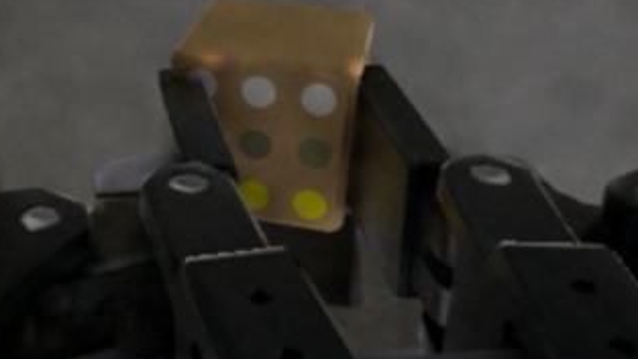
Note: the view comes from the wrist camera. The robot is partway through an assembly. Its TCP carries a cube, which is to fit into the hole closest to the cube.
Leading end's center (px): (267, 180)
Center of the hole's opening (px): (273, 249)
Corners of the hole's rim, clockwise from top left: (198, 199), (356, 214), (363, 308), (178, 288)
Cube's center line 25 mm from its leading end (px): (275, 51)
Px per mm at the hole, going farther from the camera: 2.9
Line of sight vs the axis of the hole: 58°
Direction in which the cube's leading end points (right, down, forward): [0.01, 0.92, 0.40]
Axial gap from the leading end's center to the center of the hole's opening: 15.6 mm
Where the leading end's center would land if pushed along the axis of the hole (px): (263, 255)
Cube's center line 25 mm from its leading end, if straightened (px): (275, 50)

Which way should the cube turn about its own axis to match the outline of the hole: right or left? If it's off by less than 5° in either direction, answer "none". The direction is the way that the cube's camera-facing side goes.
Right

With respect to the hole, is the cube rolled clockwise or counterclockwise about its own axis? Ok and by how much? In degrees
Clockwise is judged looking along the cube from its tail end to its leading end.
Clockwise, 8°

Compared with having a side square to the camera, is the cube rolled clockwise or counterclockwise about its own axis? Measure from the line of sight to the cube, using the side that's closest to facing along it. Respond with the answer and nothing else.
Clockwise

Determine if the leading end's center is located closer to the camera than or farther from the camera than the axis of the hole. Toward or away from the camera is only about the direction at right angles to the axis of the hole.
Closer

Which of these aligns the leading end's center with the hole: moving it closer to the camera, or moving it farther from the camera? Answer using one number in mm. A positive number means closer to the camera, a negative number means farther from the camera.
-2.3

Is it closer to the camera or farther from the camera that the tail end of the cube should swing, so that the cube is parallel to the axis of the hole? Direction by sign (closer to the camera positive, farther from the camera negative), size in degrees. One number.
-1
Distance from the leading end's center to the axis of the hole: 2.9 mm
